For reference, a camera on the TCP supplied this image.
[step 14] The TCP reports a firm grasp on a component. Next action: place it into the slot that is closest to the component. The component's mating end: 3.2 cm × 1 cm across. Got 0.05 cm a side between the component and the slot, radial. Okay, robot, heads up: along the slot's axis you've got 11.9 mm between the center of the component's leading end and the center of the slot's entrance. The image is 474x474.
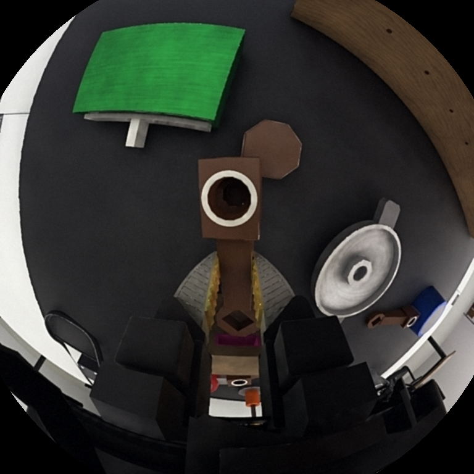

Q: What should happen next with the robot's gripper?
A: Swing the component's rear end 7° right, pivoting on its leading end. Twist it 11° counterclockwise, as seen from its rear end. Move the component 0.7 mm right. Then guide it straight in.
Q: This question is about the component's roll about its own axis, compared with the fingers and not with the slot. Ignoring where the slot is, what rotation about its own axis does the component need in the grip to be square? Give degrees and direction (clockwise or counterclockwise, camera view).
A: 9° counterclockwise
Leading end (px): x=238, y=331
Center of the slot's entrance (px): x=238, y=340
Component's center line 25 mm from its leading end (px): x=238, y=309
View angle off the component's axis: 42°
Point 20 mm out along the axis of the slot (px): x=241, y=325
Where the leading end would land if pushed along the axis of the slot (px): x=237, y=340
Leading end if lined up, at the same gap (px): x=239, y=331
